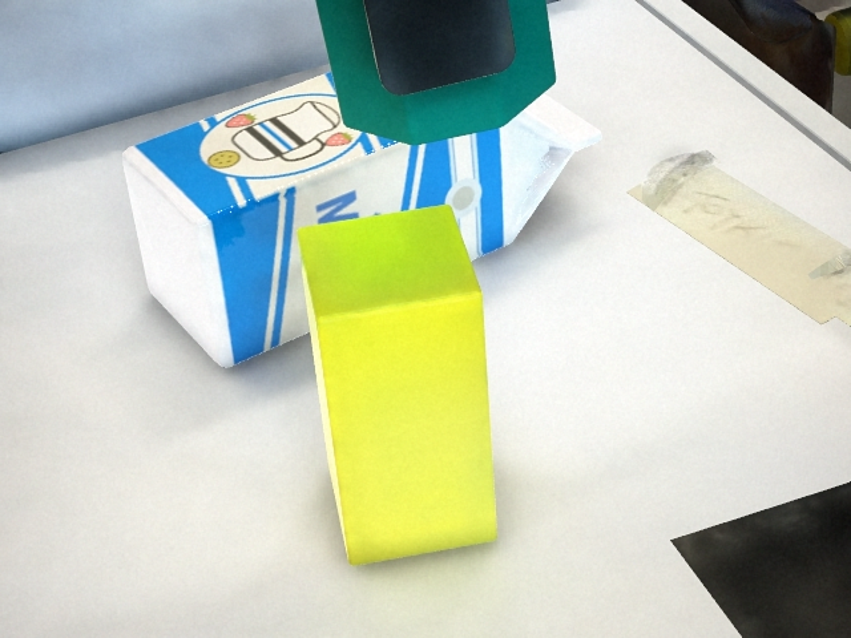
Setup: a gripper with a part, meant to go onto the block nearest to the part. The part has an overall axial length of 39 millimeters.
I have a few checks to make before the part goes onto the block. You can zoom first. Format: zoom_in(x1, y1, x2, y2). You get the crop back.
zoom_in(200, 0, 690, 490)
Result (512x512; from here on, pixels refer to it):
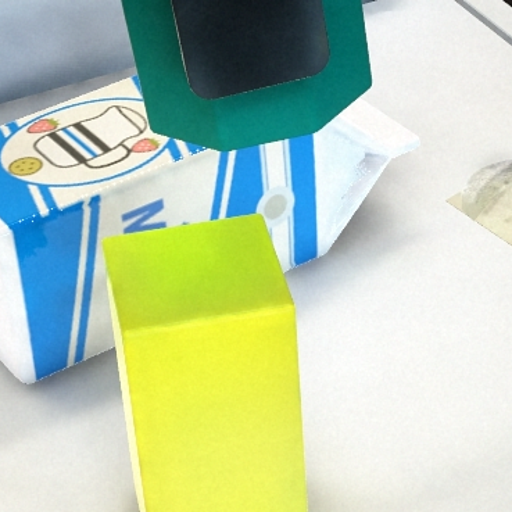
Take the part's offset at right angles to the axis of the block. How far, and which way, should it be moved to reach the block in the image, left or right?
13.1 mm left
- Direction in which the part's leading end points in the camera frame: [0.16, 0.78, 0.61]
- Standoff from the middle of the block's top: 23.8 mm
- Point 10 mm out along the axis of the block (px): [189, 220]
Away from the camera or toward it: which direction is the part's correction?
Toward the camera.
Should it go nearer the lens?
Yes
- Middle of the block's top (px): [194, 269]
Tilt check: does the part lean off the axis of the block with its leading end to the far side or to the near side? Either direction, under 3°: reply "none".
none
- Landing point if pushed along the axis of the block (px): [264, 204]
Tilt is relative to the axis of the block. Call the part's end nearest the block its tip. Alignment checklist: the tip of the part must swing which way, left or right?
left
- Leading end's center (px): [256, 88]
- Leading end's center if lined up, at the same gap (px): [182, 150]
